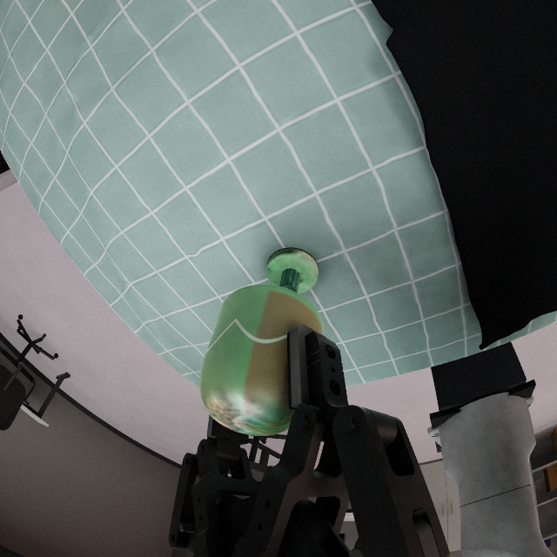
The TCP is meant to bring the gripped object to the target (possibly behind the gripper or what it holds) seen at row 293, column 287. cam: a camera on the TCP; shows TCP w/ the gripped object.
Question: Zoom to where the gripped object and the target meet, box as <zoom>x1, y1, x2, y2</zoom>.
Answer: <zoom>160, 240, 350, 430</zoom>
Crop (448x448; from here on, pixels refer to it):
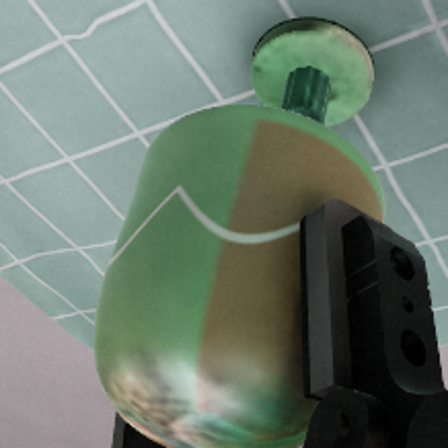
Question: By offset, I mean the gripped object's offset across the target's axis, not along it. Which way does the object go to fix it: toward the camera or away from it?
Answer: Away from the camera, 3.4 mm.
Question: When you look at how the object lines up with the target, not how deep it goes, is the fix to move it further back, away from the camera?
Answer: Yes
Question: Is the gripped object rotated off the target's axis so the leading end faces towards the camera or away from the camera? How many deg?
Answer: Away, 3 degrees
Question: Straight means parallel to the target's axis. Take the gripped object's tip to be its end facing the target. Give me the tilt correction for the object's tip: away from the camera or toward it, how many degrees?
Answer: Toward the camera, 3°
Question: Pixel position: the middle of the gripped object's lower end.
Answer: [260, 202]
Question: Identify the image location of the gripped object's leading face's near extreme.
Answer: [281, 105]
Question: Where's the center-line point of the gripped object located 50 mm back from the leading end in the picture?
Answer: [216, 379]
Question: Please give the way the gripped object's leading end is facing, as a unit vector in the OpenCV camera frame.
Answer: [0.15, -0.57, 0.81]
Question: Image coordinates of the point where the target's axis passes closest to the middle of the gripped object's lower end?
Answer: [280, 216]
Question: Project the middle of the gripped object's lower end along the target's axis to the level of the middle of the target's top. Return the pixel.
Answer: [283, 111]
